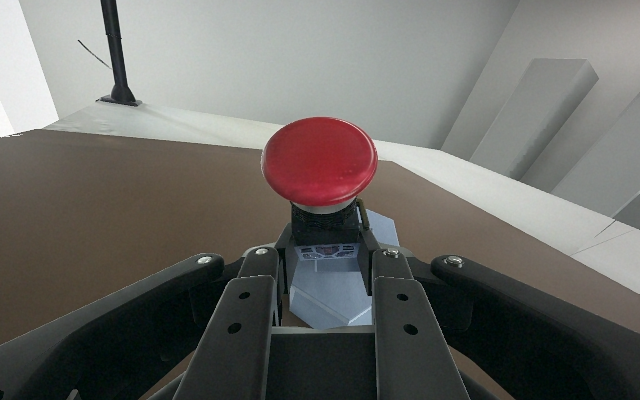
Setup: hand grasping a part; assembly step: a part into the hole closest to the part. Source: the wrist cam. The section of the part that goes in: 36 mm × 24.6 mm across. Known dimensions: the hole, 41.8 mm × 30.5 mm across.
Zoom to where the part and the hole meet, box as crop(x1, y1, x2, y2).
crop(210, 80, 450, 320)
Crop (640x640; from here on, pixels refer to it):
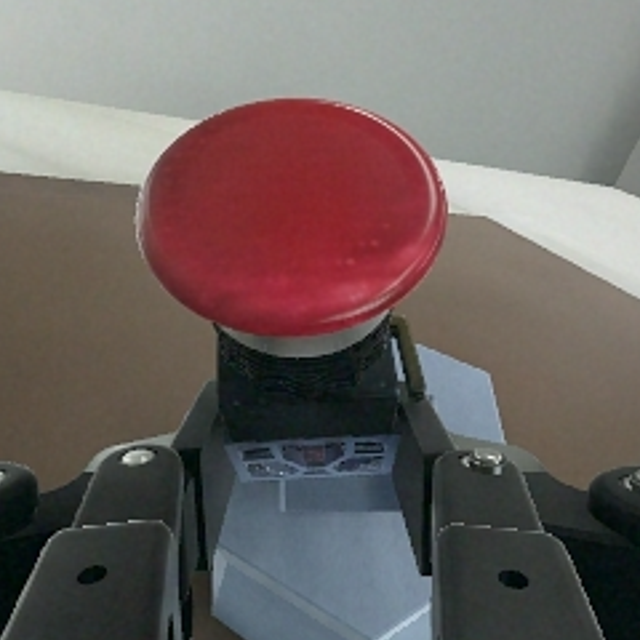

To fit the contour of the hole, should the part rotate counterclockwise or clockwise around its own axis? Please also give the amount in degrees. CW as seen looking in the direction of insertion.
Clockwise, 2 degrees

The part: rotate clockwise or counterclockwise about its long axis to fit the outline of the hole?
Clockwise

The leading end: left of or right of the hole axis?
Left

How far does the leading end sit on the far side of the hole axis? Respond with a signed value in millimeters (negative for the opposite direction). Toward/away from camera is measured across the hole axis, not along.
1.0

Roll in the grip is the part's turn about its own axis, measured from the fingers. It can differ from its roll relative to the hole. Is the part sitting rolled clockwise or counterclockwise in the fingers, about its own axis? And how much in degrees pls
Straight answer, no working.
Counterclockwise, 2 degrees
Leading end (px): x=313, y=433
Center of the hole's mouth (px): x=359, y=449
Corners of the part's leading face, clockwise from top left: x=241, y=396, x=380, y=386, x=392, y=475, x=239, y=484
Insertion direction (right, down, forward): [0.08, 0.58, 0.81]
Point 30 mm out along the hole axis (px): x=362, y=394
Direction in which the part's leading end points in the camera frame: [0.09, 0.56, 0.82]
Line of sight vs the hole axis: 22 degrees
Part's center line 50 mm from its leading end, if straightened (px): x=298, y=311
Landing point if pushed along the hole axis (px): x=314, y=446
